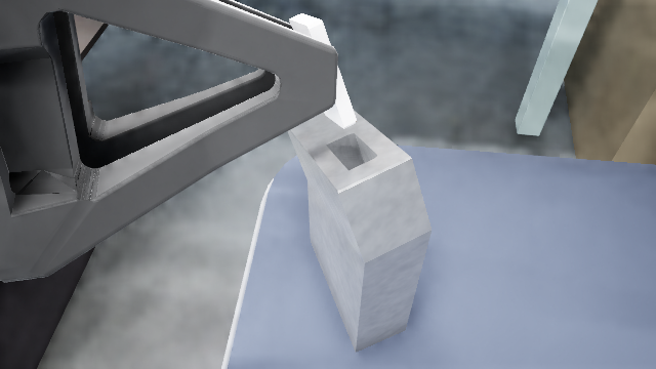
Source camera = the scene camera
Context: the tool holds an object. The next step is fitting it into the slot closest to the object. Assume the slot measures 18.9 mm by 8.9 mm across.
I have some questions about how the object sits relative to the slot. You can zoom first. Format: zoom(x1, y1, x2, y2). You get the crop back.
zoom(230, 0, 450, 220)
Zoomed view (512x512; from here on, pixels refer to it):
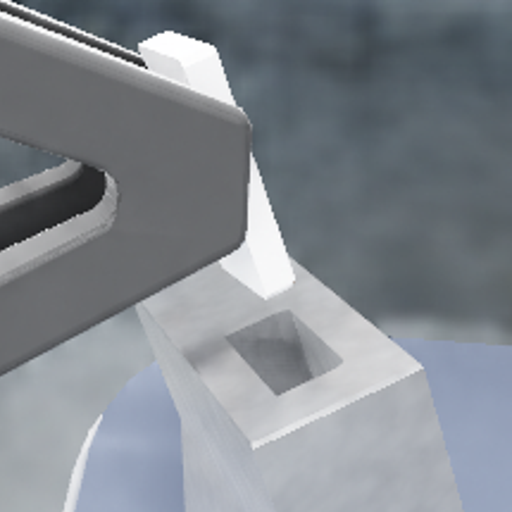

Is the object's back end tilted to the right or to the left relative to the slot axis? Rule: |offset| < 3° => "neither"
neither

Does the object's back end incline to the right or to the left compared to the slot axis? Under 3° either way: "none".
none

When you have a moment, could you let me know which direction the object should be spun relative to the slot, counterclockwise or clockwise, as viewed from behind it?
Clockwise

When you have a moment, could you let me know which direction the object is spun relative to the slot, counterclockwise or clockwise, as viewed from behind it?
Counterclockwise

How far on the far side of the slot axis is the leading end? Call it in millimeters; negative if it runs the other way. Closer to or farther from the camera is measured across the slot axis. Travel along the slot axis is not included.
1.8

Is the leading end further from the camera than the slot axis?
yes

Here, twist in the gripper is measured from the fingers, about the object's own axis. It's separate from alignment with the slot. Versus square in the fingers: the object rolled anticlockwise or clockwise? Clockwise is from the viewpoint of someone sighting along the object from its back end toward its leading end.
anticlockwise

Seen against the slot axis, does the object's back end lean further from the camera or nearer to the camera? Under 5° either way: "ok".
ok

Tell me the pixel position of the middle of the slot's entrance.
(282, 349)

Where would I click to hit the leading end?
(259, 275)

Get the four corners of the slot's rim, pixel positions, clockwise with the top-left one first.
(223, 337), (287, 307), (347, 363), (276, 396)

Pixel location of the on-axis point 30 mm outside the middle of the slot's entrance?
(199, 110)

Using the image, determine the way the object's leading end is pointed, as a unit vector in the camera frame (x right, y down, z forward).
[0.33, 0.80, 0.51]

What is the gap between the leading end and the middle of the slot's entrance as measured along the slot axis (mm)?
9.1 mm

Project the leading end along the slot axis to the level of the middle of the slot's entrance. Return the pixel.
(281, 342)
